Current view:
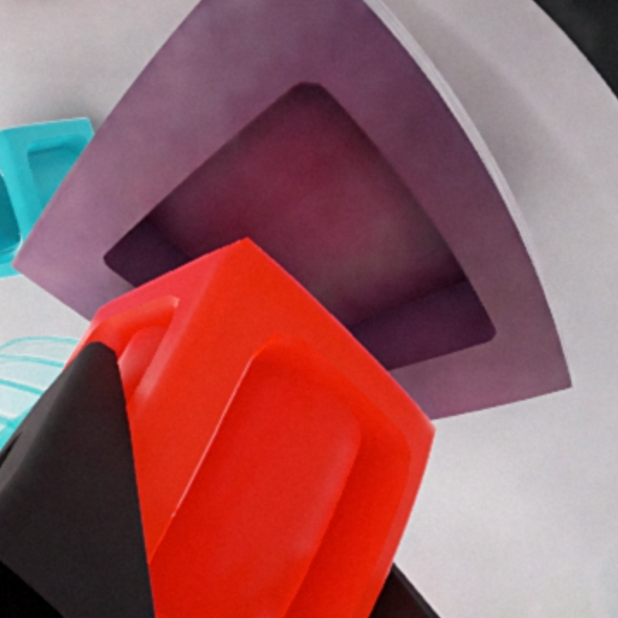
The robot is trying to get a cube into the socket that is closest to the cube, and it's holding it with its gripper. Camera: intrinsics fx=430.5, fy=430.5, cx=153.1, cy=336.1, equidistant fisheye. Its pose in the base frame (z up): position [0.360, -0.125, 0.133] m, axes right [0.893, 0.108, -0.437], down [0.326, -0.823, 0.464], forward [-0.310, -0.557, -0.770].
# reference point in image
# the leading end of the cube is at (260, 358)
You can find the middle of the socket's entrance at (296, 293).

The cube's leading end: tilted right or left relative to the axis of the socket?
Right

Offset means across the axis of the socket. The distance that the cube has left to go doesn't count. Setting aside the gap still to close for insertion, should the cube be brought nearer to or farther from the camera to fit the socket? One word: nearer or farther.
nearer

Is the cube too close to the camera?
No.

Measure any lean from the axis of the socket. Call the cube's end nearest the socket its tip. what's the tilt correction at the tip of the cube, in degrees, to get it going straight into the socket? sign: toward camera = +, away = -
-10.0°

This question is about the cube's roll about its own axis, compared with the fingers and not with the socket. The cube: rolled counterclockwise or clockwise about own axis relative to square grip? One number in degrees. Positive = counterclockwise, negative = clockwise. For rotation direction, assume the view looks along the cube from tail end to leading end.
-0.5

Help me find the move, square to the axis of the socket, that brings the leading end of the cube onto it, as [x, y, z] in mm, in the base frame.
[2.9, 7.0, 2.9]

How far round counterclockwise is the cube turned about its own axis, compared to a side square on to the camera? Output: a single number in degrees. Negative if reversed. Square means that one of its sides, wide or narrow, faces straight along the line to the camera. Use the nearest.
-34.2

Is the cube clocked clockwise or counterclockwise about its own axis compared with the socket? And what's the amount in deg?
Counterclockwise, 0.4°

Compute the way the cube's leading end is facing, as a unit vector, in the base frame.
[0.04, 0.56, -0.82]
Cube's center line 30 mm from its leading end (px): (175, 534)
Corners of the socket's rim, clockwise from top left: (98, 260), (310, 72), (500, 338), (280, 397)
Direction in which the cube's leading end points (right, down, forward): [0.46, -0.83, 0.31]
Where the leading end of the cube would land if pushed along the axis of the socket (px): (271, 317)
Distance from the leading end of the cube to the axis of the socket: 8.1 mm
